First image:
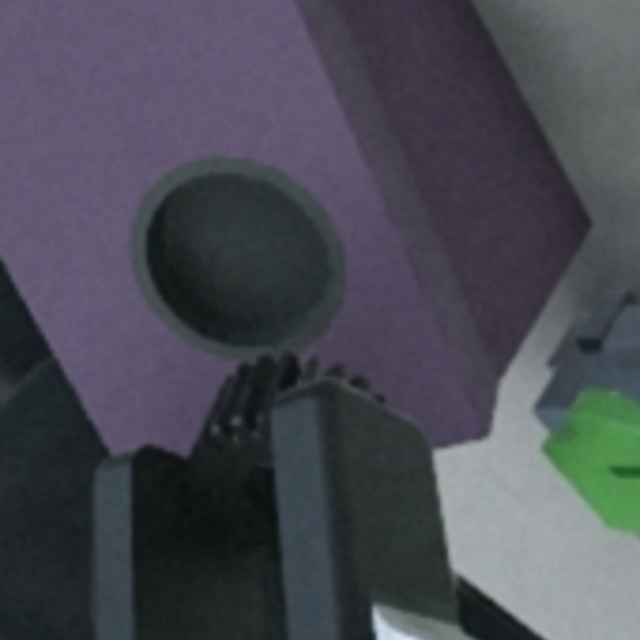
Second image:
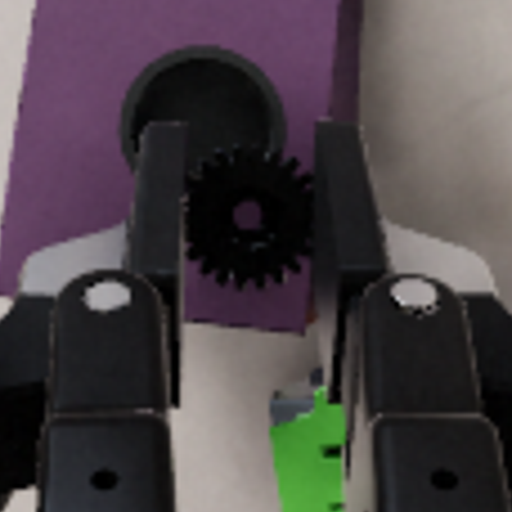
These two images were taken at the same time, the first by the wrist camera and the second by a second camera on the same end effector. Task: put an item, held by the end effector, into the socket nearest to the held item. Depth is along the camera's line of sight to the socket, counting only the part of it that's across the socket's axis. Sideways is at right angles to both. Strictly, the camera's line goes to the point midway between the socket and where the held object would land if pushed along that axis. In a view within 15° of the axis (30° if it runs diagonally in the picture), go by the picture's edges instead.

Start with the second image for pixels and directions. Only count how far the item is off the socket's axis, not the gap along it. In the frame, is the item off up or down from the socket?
down
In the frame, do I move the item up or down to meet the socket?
up
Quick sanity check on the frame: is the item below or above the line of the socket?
Below
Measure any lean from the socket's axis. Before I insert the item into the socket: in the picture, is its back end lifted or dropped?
Dropped
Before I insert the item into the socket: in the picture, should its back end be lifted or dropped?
Lifted
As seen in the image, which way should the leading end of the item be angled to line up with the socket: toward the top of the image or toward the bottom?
bottom
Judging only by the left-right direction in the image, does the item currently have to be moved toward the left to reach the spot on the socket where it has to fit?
Yes
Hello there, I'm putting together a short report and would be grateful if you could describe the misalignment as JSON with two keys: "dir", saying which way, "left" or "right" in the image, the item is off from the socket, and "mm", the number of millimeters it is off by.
{"dir": "right", "mm": 6}
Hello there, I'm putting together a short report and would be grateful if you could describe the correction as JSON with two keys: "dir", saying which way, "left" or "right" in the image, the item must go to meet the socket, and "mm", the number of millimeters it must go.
{"dir": "left", "mm": 6}
